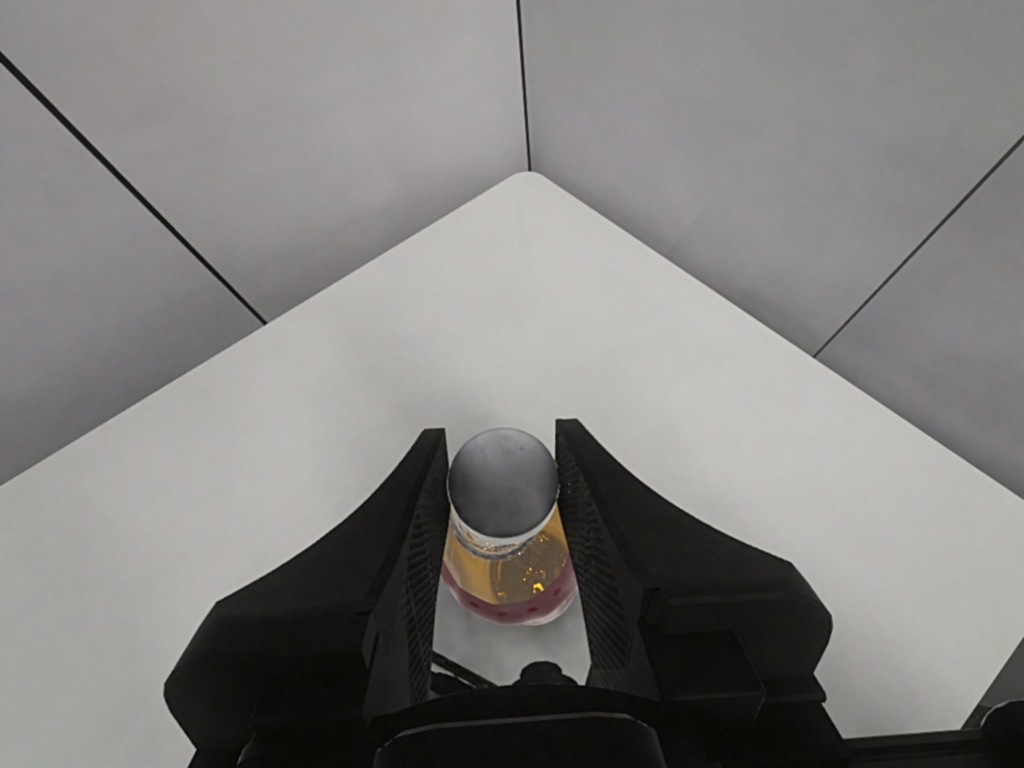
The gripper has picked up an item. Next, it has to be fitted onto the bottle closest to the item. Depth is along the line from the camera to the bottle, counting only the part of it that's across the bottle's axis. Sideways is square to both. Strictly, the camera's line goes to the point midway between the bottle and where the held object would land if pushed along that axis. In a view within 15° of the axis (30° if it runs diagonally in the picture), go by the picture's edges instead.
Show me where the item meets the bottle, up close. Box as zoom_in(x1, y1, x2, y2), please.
zoom_in(440, 370, 660, 590)
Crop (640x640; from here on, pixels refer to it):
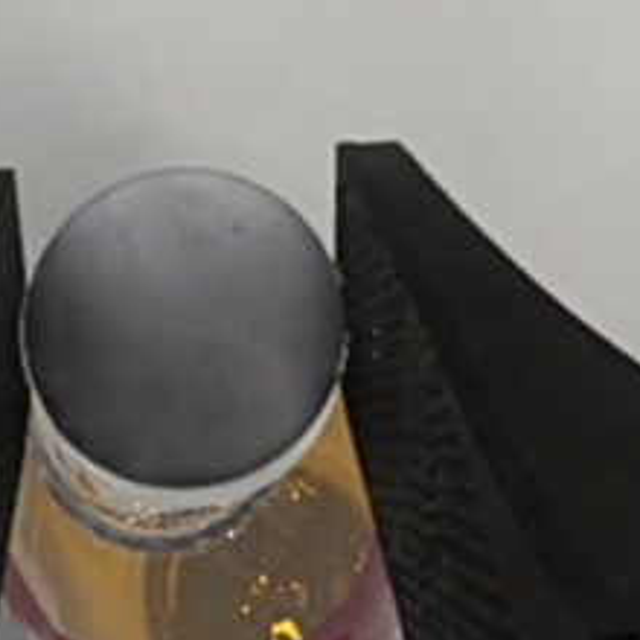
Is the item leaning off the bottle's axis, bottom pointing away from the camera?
Yes
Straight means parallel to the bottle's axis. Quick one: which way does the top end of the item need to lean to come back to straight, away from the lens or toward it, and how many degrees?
Away from the lens, 3°
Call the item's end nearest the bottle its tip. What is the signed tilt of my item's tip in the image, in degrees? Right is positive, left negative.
-3°
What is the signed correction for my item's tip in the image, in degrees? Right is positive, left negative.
3°
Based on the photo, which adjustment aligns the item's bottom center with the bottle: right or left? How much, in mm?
Left, 5 mm
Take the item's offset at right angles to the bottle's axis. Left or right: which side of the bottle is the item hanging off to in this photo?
right
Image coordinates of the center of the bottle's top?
[143, 376]
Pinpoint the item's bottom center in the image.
[189, 349]
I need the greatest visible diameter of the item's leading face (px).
303 px
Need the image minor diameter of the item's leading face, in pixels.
297 px
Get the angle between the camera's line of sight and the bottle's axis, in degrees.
17°
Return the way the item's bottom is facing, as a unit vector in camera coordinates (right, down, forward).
[0.03, 0.47, 0.88]
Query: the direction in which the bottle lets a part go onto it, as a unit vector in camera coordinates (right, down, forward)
[0.10, 0.48, 0.87]
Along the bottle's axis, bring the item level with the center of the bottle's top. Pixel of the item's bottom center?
[194, 362]
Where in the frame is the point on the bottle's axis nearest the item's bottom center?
[136, 363]
